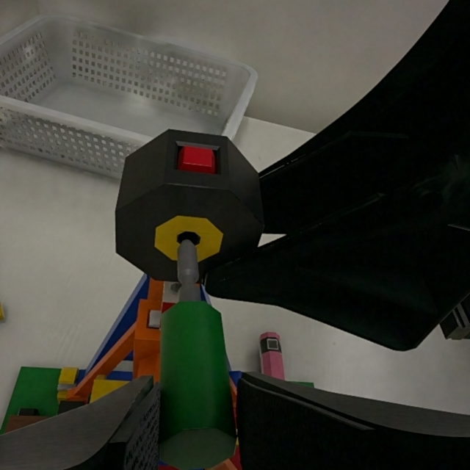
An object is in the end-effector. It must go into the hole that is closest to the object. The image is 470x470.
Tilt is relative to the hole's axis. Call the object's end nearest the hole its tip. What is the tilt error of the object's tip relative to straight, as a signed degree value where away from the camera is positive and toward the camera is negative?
+11.2°

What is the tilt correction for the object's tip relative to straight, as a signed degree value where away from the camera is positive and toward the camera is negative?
-11.2°

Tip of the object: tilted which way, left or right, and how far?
3.0° to the left

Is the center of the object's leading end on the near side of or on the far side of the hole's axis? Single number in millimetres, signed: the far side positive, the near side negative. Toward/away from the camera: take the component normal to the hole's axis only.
-7

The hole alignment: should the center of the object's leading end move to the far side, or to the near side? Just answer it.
far side
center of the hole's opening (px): x=188, y=239
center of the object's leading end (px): x=186, y=242
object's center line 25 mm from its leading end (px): x=189, y=298
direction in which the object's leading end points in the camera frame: [-0.12, -0.59, 0.80]
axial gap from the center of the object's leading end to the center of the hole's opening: 7 mm
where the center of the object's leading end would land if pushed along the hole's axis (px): x=187, y=226
